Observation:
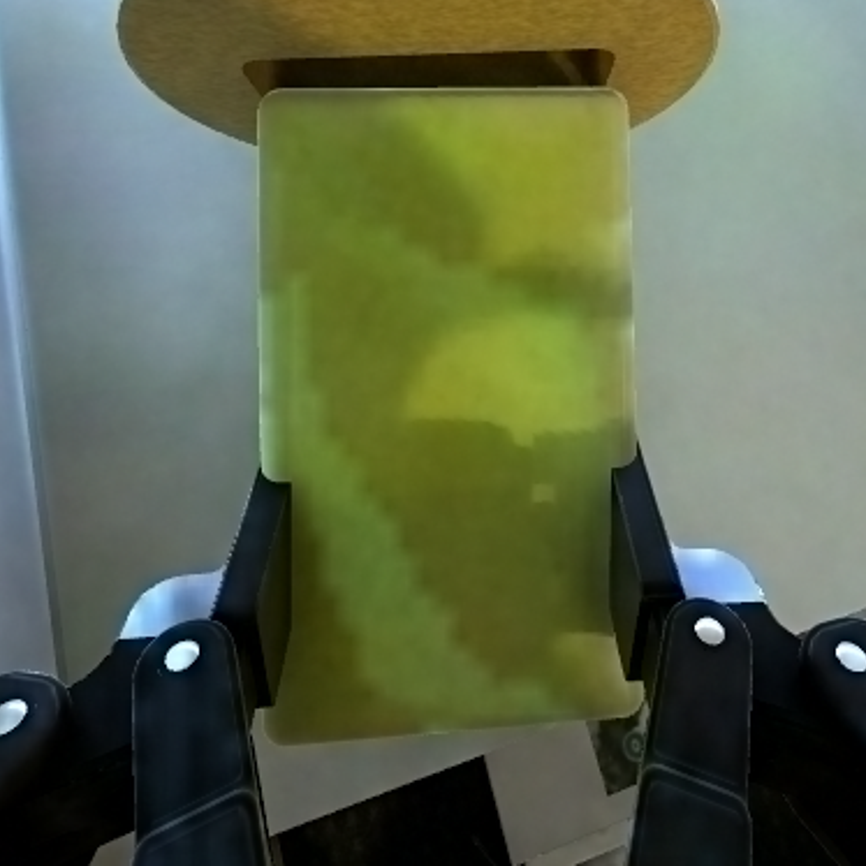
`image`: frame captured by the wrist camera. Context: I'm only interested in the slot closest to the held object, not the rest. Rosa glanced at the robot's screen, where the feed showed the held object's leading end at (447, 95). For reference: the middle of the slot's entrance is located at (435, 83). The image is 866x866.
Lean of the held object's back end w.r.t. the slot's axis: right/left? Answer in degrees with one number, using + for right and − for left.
-0.7

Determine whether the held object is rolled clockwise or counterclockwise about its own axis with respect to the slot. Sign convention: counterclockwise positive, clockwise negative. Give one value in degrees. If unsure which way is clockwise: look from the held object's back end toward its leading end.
-2.0

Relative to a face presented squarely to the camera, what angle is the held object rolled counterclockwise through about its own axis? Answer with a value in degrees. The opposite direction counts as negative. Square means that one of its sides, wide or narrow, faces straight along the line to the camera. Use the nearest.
0.8

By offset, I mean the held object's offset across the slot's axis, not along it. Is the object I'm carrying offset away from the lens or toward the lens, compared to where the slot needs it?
It's offset toward the lens.

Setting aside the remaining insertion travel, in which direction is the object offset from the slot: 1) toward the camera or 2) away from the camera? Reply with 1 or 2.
1

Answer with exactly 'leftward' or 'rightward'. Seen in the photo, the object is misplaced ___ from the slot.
rightward

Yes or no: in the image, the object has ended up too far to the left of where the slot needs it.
No

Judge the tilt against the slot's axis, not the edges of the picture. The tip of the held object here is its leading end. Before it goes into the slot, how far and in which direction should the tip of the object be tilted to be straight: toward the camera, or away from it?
13.3° away from the camera

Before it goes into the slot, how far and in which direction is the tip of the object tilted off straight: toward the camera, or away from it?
13.3° toward the camera
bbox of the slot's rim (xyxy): [233, 47, 619, 114]
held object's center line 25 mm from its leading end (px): (450, 223)
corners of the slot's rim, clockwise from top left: (233, 60), (619, 47), (599, 102), (275, 114)
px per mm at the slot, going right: 5.1
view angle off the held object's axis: 79.2°
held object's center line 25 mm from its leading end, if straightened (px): (451, 219)
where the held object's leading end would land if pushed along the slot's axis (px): (447, 79)
